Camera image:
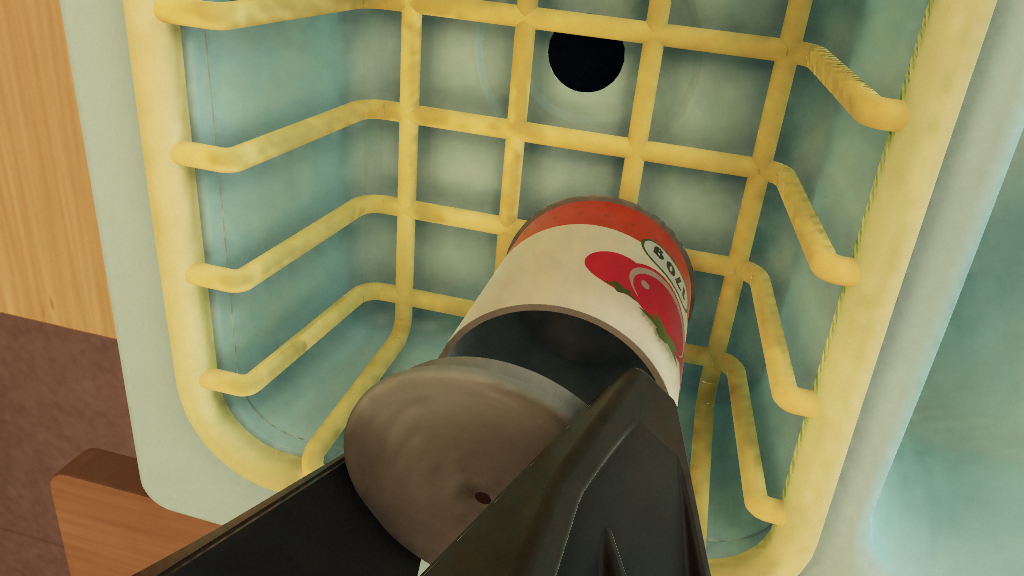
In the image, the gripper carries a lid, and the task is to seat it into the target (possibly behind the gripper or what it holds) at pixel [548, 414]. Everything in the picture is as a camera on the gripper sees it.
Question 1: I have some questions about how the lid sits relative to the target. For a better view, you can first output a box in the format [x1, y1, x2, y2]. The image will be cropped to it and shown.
[290, 56, 810, 576]
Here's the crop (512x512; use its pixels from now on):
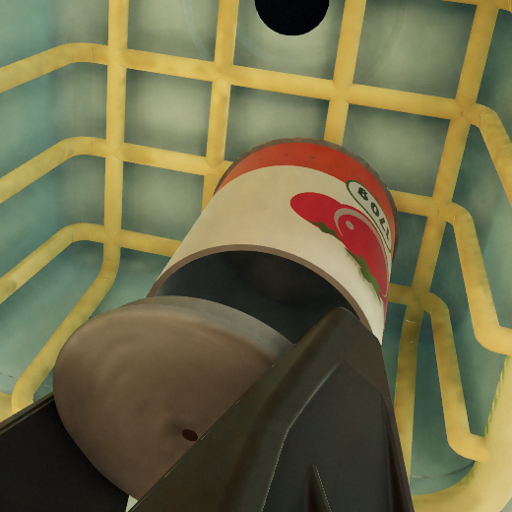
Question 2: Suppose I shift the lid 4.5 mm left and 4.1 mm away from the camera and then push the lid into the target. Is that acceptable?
Not yet. That move goes the wrong way. Swing the lid's tail end 9° toward the camera, pivoting on its leading end. Move the lid 4.5 mm right and 4.1 mm away from the camera. Then guide it straight in.
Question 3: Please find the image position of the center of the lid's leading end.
[206, 399]
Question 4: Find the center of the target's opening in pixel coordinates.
[254, 353]
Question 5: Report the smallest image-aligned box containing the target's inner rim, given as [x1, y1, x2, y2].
[144, 250, 371, 445]
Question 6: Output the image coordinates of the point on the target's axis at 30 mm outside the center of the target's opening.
[211, 467]
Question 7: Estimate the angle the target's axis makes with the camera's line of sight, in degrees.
37°
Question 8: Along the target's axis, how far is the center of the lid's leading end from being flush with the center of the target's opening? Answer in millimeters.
21.3 mm
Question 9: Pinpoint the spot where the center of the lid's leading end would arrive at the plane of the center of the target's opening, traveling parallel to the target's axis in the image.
[238, 326]
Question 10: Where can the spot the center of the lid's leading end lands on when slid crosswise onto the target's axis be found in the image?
[225, 429]
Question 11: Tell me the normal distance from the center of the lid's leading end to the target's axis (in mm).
6.0 mm
